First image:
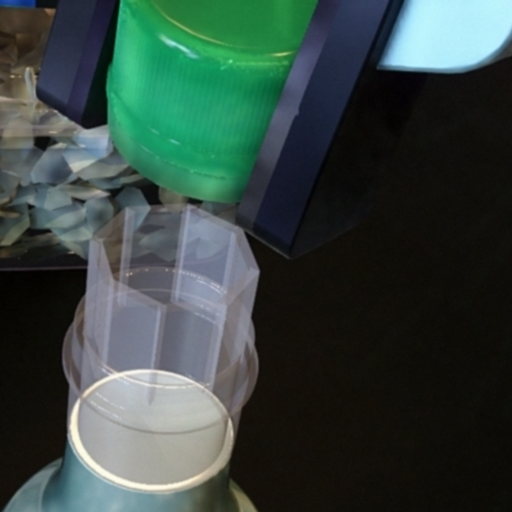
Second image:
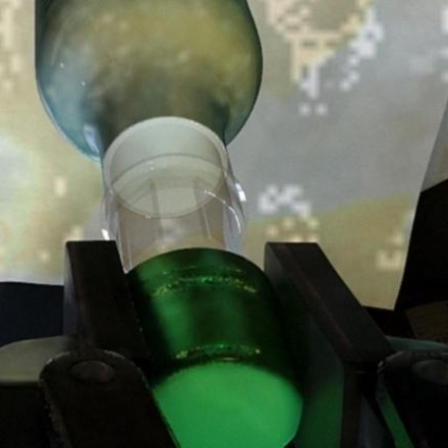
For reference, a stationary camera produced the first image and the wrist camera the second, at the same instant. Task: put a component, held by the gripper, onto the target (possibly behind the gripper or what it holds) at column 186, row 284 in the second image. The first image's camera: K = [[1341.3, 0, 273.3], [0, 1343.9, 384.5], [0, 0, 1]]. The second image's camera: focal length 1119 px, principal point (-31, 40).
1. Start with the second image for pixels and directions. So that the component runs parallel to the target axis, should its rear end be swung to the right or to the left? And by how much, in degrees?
3 degrees left

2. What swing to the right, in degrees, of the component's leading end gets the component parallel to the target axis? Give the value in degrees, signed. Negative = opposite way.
3

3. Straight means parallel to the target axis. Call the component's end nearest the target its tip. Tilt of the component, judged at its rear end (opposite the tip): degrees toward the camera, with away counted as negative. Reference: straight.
-4°

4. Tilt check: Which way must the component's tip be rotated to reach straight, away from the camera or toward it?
The tip must be rotated 4° away from the camera.

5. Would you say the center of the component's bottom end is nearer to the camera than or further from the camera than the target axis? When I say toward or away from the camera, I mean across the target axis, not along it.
Nearer

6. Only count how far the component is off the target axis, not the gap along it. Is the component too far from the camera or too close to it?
Too close to the camera, by 8 mm.
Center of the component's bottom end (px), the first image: (213, 130)
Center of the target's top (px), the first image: (176, 255)
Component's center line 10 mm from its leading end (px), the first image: (226, 62)
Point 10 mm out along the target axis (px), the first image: (184, 190)
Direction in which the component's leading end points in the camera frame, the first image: [-0.18, 0.63, 0.76]
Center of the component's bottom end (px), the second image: (188, 309)
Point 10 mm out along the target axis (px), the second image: (194, 329)
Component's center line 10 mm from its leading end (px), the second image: (202, 363)
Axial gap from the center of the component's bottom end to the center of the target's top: 14 mm
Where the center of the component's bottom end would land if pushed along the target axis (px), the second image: (178, 248)
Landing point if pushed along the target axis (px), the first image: (200, 220)

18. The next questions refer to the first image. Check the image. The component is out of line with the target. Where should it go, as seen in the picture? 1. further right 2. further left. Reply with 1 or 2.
2
